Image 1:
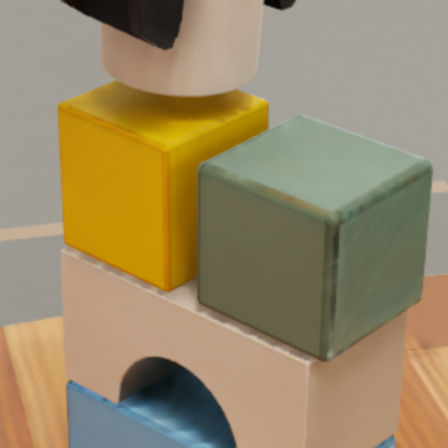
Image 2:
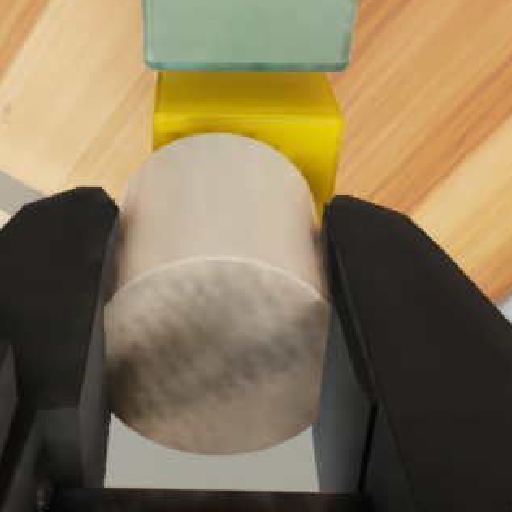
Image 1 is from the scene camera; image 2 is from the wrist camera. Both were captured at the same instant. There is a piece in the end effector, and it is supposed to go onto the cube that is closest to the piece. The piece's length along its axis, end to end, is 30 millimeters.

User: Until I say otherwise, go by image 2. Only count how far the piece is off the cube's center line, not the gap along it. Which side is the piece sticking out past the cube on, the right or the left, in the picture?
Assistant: left

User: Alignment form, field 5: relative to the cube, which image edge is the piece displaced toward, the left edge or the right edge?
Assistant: Left edge

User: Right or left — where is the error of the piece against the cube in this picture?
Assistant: Left

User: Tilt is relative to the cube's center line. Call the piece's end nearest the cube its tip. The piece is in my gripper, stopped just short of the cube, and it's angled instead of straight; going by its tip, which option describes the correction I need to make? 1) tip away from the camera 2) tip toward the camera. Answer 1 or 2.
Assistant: 2

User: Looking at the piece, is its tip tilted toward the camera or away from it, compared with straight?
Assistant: away
